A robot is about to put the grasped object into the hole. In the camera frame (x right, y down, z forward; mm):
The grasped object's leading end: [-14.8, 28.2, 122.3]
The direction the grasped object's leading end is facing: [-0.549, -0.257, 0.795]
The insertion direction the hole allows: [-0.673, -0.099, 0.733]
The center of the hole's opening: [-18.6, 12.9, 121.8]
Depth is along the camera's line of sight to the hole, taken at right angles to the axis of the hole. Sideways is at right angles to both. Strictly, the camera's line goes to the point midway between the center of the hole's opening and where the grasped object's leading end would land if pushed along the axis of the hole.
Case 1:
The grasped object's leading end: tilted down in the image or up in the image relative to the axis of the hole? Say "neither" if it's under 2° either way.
Up

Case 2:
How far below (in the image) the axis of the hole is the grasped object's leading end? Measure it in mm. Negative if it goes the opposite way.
+13

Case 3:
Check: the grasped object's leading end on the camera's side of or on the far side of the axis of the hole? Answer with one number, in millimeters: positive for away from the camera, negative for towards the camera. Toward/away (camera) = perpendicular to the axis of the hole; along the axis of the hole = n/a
+9

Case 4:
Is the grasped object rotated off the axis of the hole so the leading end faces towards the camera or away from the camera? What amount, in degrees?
Away, 3°
